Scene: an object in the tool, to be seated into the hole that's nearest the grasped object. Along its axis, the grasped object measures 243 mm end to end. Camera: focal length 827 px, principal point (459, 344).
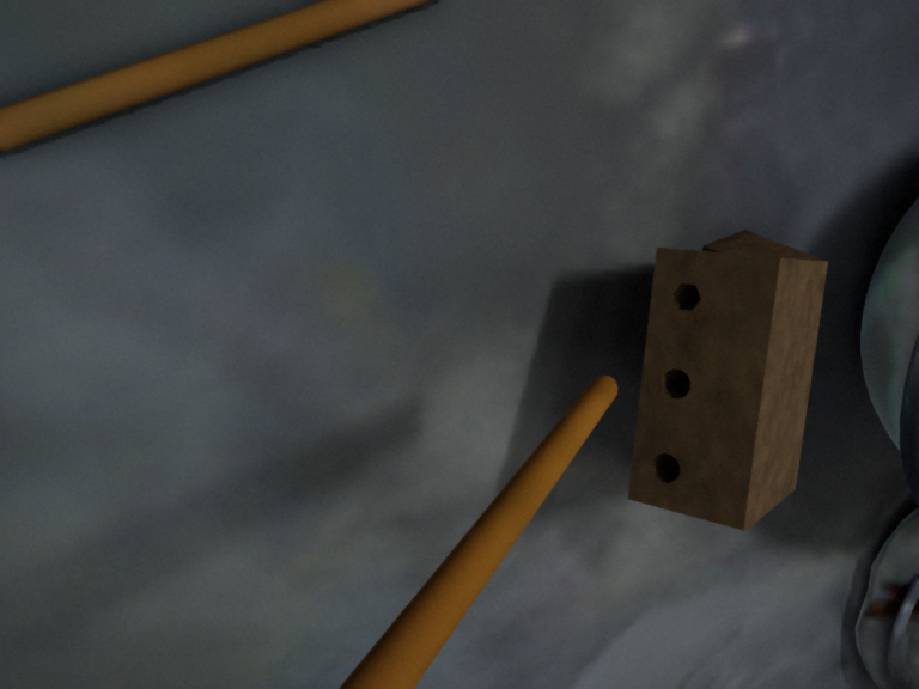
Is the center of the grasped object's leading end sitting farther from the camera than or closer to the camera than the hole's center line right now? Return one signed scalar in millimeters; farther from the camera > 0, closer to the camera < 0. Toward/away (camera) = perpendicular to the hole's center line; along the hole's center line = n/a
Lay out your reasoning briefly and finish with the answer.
Leading end at (606, 385), hole at (676, 384)
Gap along the axis ≈ 34.8 mm
Pushed straight in, it lands at (662, 371)
Its miss has a component of 9.2 px farther from the camera
Scale that way ≈ 3.61 px/mm
Offset = 9.2 / 3.61 = 2.5 mm
Answer: 2.5
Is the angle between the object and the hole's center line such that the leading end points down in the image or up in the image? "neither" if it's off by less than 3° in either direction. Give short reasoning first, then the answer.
Leading end at (606, 385)
50 mm back along its center line: (532, 484)
If it were straight, that would be at (487, 414)
The difference has a component of 78.3 px down in the image
At about 5.59 px/mm, that's 78.3 / 5.59 = 14.0 mm
Its tail end leans asin(14.0 / 50) = 16° that way, so its leading end points up in the image
Answer: Up
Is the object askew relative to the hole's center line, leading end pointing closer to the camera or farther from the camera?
Farther
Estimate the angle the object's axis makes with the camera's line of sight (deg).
26°
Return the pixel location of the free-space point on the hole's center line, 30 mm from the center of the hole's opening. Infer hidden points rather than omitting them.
(629, 397)
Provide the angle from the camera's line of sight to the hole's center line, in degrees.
22°
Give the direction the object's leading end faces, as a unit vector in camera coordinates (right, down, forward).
[0.42, -0.31, 0.85]
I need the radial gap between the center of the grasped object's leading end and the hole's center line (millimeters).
4.7 mm
